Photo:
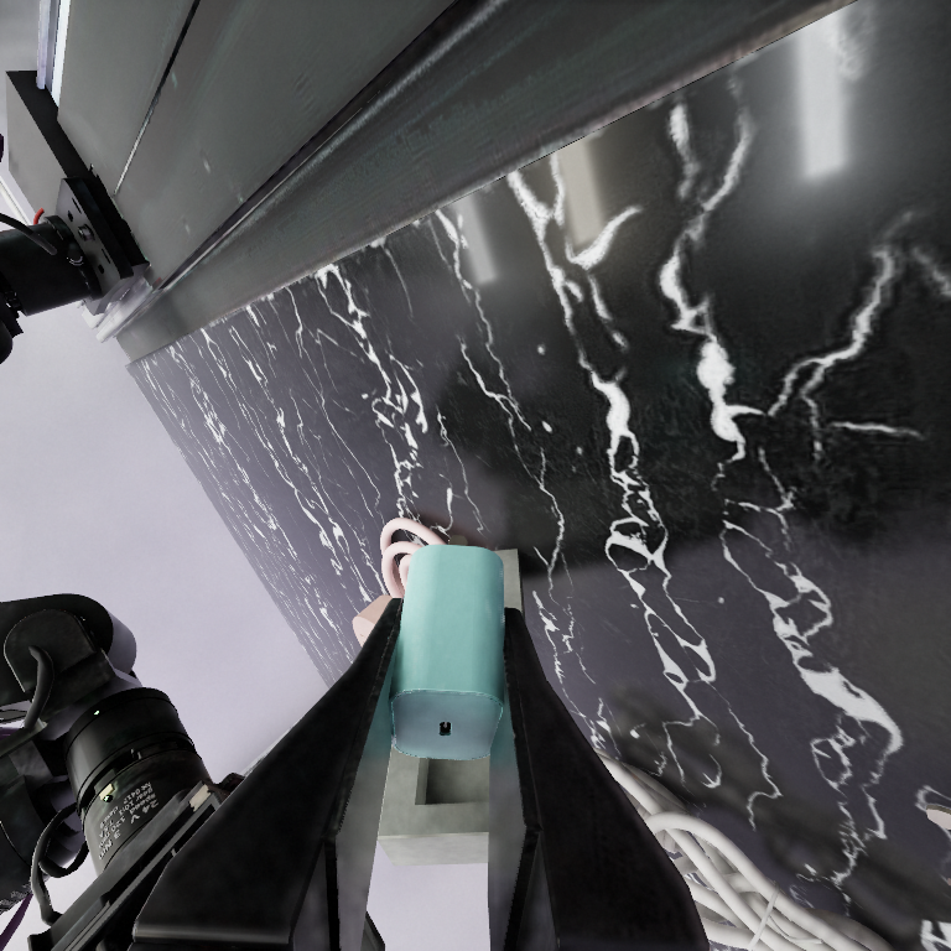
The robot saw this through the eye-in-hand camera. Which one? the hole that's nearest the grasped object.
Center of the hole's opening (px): [462, 734]
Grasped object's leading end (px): [447, 685]
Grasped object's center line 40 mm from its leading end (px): [453, 614]
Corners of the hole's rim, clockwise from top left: [428, 680], [501, 675], [505, 801], [414, 805]
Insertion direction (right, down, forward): [0.14, 0.82, 0.56]
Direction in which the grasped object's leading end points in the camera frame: [-0.08, 0.74, 0.67]
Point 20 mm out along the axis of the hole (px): [452, 701]
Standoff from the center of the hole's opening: 29 mm
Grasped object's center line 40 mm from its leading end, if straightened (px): [421, 597]
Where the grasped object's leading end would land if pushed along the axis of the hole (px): [462, 734]
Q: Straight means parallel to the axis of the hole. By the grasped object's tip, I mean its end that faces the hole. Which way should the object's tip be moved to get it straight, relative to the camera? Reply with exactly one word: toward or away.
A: toward
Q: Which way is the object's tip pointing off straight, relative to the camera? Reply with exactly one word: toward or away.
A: away
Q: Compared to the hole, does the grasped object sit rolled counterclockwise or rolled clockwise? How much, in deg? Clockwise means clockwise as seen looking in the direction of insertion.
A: Clockwise, 1°
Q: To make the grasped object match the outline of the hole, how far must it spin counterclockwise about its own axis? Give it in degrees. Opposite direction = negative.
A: 1
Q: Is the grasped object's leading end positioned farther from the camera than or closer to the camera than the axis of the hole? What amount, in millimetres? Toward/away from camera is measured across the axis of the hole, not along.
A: 0 mm
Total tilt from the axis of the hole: 15°
